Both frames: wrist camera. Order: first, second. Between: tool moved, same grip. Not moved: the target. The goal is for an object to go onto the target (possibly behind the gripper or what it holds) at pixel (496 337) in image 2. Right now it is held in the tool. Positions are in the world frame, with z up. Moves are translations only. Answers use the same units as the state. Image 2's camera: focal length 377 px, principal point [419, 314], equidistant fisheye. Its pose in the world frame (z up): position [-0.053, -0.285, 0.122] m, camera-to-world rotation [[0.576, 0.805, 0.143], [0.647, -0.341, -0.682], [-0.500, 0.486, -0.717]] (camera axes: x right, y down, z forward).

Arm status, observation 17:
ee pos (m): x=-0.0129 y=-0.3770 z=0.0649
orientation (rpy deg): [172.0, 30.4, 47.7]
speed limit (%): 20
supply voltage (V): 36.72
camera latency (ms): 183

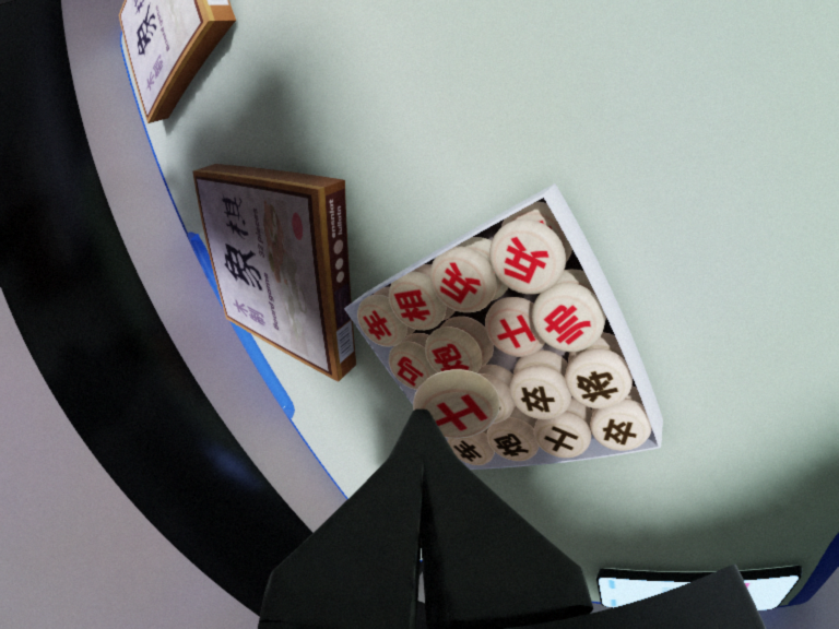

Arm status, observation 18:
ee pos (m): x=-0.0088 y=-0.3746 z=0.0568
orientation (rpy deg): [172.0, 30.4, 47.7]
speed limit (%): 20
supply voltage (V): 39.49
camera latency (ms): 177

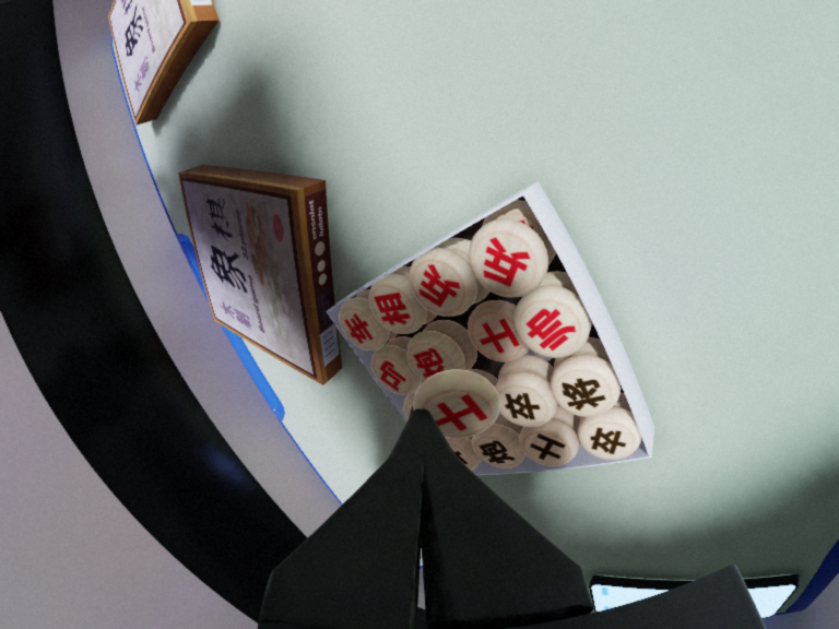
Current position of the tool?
x=-0.0088 y=-0.3746 z=0.0568
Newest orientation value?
[172.0, 30.4, 47.7]
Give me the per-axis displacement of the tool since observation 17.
x=0.0041 y=0.0024 z=-0.0081
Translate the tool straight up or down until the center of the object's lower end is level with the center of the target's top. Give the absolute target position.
x=-0.0088 y=-0.3746 z=0.0215
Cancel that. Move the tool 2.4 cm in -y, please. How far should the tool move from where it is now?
x=0.0000 y=-0.0240 z=0.0000
